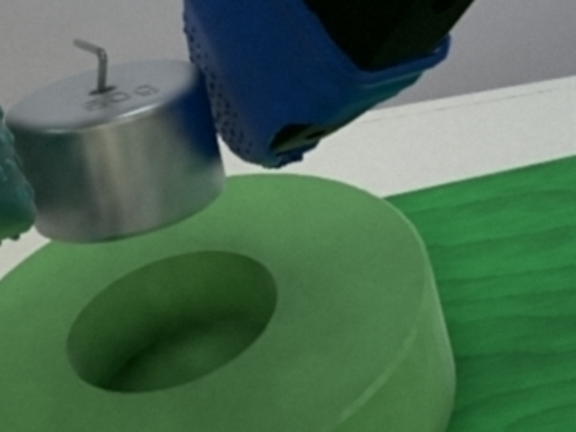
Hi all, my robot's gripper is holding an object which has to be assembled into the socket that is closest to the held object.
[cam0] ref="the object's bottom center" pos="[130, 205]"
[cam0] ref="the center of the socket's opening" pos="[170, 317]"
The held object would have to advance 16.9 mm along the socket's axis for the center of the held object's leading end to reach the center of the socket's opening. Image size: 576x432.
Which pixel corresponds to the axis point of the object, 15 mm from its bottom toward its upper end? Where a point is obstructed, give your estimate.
[101, 88]
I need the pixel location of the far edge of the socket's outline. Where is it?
[148, 263]
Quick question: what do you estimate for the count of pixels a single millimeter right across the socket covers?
7.7
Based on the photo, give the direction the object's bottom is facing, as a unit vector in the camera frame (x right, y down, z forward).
[0.22, 0.87, 0.43]
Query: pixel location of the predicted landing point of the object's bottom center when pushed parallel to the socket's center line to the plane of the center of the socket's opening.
[172, 310]
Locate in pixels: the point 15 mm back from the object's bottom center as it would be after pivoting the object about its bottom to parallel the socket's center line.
[89, 100]
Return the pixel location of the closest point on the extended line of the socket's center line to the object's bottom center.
[128, 212]
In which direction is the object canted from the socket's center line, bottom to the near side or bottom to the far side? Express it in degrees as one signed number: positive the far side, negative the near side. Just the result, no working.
-10
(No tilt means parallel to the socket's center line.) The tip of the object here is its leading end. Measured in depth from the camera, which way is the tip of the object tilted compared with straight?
Toward the camera
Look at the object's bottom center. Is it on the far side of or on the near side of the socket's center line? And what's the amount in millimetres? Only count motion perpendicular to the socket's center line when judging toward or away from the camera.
1 mm to the far side
